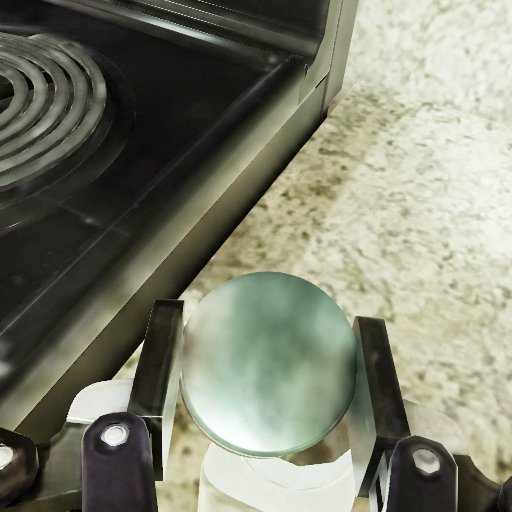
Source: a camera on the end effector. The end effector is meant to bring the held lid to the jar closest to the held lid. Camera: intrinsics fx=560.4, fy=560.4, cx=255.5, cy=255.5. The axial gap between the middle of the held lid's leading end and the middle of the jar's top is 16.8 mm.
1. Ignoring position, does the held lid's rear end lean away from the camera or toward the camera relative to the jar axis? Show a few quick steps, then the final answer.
If it were straight, the held lid would be seen about 32° from end-on
It's seen about 9° from end-on
Its rear end leans 32 - 9 = 23° toward the camera, so its leading end points away from the camera
Final answer: Toward
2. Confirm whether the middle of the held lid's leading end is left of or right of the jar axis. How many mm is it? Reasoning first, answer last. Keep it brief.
Leading end at (263, 368), jar at (302, 403)
Gap along the axis ≈ 16.8 mm
Pushed straight on, it lands at (258, 400)
Its miss has a component of 43.9 px left
Scale that way ≈ 3.53 px/mm
Offset = 43.9 / 3.53 = 12.4 mm
Final answer: Left, 12.4 mm
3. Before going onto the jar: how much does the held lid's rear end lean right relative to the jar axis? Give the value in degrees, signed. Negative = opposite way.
5
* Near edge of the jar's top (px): (291, 469)
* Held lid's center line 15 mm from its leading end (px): (267, 359)
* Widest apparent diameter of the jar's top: 138 px
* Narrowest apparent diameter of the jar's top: 121 px
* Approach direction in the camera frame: [-0.07, 0.68, 0.73]
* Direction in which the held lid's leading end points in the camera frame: [-0.05, 0.33, 0.94]
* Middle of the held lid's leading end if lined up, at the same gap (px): (310, 372)
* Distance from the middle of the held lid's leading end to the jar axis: 12.6 mm
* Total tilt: 24°
